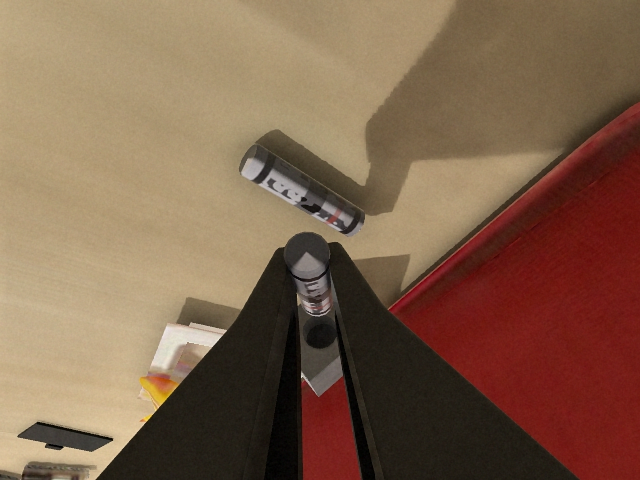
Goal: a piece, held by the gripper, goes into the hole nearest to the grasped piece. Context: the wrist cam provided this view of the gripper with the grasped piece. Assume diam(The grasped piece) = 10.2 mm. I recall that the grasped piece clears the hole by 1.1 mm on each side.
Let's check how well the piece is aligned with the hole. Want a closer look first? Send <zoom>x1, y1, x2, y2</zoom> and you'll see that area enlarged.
<zoom>260, 240, 440, 420</zoom>
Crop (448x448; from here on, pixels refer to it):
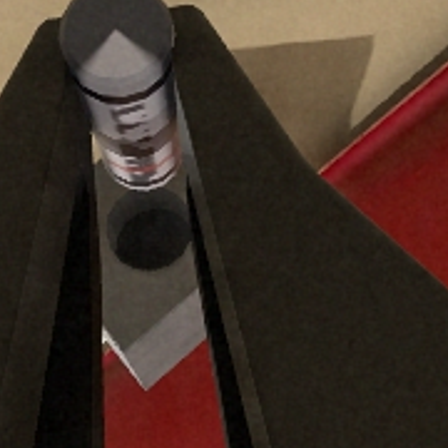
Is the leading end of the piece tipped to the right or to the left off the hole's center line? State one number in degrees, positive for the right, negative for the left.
-1
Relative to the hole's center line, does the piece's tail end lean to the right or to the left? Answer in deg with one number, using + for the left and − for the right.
-1
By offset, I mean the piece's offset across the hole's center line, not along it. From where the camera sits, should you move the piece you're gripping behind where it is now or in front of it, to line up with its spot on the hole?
In front
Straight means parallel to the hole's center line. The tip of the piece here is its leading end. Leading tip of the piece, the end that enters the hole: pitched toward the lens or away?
Away
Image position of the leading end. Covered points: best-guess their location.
(143,152)
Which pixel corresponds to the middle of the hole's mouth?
(149,227)
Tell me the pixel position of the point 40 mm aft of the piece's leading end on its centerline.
(119,44)
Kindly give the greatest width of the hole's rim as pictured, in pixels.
88 px
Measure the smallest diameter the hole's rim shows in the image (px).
84 px
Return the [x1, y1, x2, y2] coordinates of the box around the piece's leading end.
[103, 114, 183, 192]
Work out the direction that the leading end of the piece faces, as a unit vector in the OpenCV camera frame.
[0.05, 0.38, 0.92]
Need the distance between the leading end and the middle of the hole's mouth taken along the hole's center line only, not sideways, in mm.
22.1 mm
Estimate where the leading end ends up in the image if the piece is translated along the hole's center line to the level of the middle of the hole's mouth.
(159,207)
